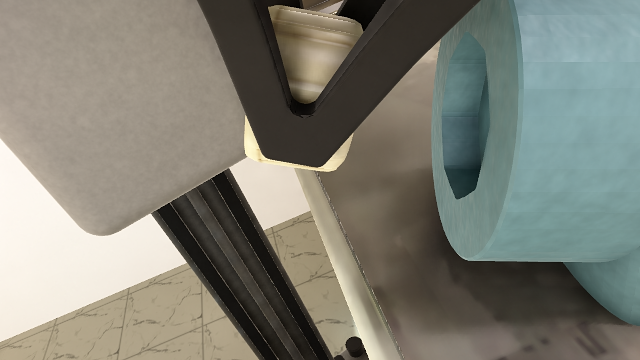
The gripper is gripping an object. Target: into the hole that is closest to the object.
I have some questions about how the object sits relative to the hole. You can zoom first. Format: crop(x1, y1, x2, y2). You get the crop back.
crop(240, 0, 580, 340)
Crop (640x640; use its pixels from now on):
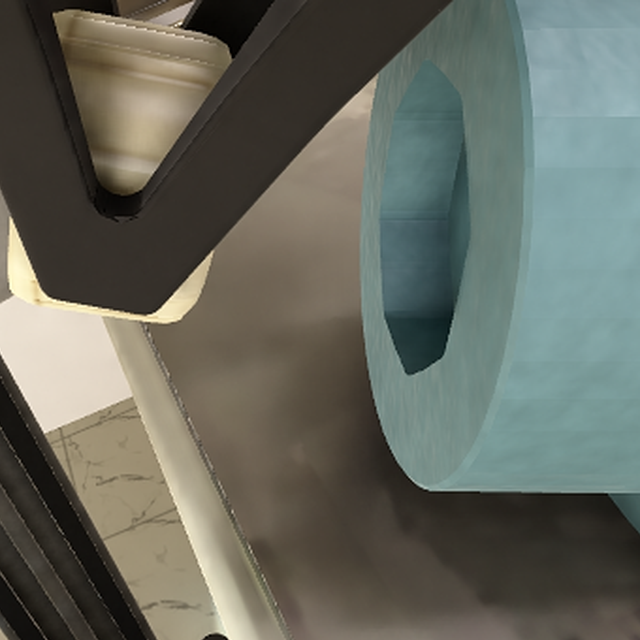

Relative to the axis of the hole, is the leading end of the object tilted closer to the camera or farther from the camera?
Farther

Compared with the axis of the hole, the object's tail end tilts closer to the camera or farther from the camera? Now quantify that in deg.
5° closer

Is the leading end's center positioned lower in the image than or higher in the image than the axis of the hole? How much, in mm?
4.8 mm higher

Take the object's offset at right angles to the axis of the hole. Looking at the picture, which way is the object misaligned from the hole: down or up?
Up
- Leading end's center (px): [211, 188]
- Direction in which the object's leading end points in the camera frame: [0.99, 0.15, 0.08]
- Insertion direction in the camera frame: [1.00, 0.00, -0.04]
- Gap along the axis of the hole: 28.3 mm
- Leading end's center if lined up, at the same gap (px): [211, 223]
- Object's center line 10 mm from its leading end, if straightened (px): [139, 188]
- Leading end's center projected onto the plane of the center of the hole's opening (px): [417, 187]
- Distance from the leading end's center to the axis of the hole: 4.8 mm
